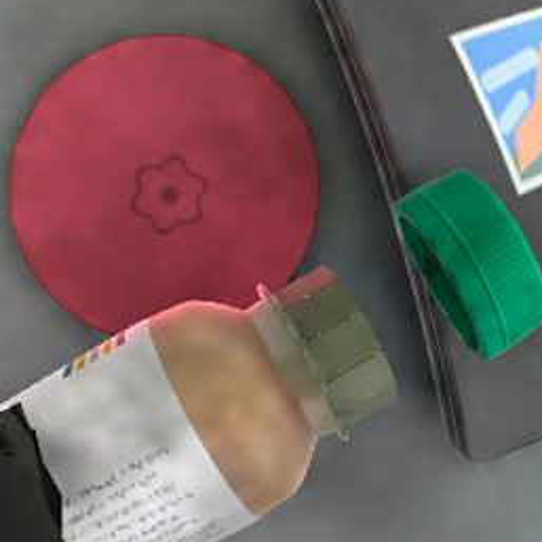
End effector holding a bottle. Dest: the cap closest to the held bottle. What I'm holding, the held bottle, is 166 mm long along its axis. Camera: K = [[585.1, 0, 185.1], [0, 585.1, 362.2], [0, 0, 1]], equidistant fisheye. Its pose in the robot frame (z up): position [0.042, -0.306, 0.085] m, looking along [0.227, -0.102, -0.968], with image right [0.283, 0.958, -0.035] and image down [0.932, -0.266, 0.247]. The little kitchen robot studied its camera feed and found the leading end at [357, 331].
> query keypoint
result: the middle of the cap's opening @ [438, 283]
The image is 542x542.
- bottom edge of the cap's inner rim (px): [476, 350]
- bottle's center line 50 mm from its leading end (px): [169, 438]
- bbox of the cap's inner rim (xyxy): [399, 216, 478, 349]
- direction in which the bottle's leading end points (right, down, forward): [0.86, -0.49, -0.12]
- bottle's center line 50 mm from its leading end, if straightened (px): [179, 433]
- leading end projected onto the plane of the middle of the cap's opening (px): [437, 284]
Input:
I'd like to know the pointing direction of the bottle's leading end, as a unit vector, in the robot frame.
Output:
[-0.24, 0.97, -0.04]
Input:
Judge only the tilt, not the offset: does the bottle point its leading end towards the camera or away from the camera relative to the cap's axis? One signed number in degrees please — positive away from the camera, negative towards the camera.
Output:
10
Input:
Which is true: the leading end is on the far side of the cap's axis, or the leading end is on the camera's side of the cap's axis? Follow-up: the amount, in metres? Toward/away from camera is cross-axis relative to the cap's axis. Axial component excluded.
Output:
Can't tell exactly from this view: somewhere between 0.0000 m and 0.0140 m to the far side. A closer look or another angle would help.
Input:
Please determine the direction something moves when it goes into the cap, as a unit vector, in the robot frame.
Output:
[-0.29, 0.95, 0.13]
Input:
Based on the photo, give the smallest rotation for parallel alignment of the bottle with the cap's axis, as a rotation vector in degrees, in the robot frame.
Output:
[9, 2, 3]
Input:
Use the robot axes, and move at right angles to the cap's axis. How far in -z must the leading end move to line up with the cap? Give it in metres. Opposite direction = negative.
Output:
-0.0034
